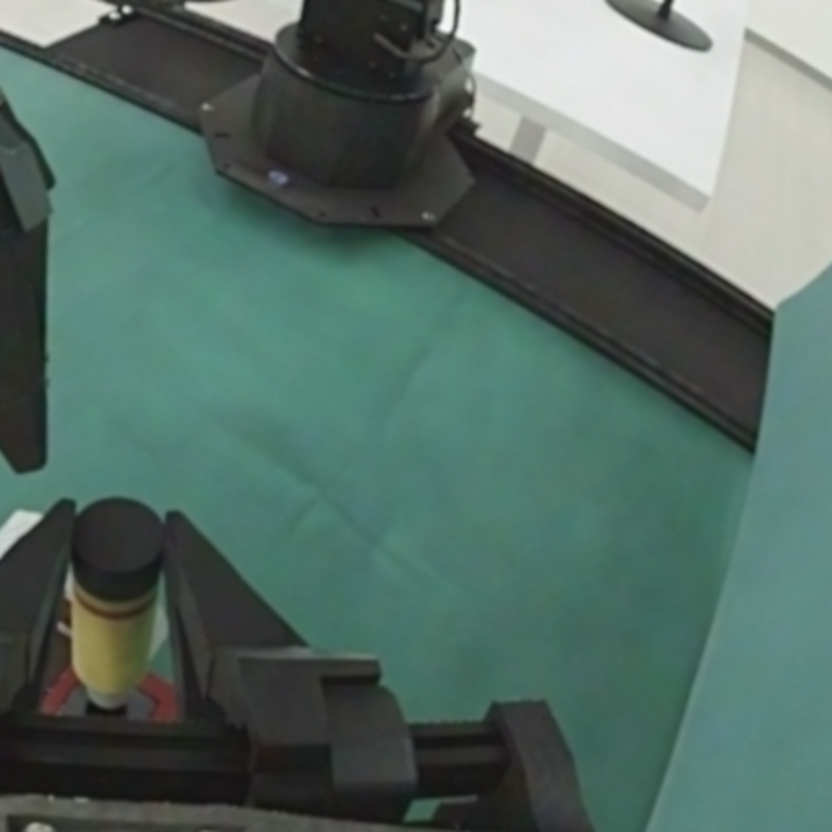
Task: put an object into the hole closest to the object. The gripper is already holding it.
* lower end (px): [109, 691]
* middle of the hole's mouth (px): [106, 712]
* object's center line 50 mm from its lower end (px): [114, 608]
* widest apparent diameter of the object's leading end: 41 px
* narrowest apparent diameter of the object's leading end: 36 px
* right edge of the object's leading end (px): [130, 693]
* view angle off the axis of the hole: 19 degrees
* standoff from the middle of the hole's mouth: 0.027 m
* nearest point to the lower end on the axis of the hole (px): [109, 685]
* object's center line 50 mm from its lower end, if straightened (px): [116, 626]
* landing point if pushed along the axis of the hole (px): [107, 718]
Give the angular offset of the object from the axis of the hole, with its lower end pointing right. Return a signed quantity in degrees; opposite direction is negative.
1
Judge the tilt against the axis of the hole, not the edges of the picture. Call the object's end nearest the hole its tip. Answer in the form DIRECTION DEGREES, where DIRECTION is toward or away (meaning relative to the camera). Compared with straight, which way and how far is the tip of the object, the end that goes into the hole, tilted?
toward 6
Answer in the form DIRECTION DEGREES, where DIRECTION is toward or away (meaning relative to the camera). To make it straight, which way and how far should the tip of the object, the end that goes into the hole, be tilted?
away 6
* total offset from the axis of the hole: 0.002 m
